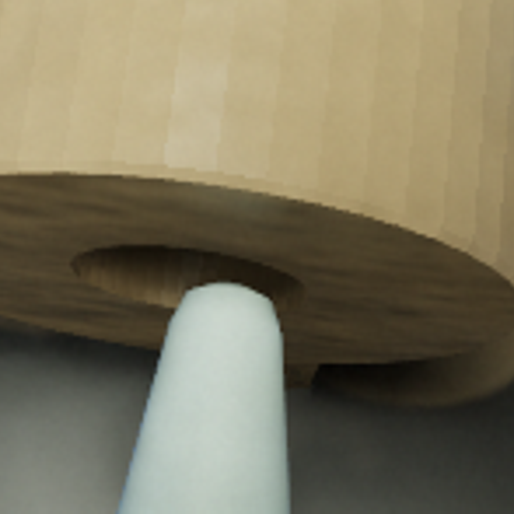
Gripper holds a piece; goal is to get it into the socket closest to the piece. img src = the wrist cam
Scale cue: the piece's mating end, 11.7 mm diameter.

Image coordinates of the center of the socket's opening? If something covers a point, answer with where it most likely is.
(189,281)

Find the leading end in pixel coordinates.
(230,288)

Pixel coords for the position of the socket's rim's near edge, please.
(192,249)

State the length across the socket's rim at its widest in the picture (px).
240

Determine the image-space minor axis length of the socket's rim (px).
61

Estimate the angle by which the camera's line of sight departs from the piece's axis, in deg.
75

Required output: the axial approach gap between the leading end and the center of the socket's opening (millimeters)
3.4

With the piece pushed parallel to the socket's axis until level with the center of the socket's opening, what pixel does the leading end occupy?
(236,233)

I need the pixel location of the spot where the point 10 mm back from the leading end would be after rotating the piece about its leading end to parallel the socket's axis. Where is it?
(209,458)

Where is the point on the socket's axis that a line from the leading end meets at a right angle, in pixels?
(182,331)

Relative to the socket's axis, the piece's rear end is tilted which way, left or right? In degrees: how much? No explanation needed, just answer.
1° right

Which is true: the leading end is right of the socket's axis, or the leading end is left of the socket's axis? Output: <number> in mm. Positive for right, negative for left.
2.6

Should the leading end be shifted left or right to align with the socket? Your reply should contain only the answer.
left

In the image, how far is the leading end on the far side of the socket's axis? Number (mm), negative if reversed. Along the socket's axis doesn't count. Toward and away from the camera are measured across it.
-12.6

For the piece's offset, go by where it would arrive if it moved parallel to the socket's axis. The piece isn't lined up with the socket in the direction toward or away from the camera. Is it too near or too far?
Too near
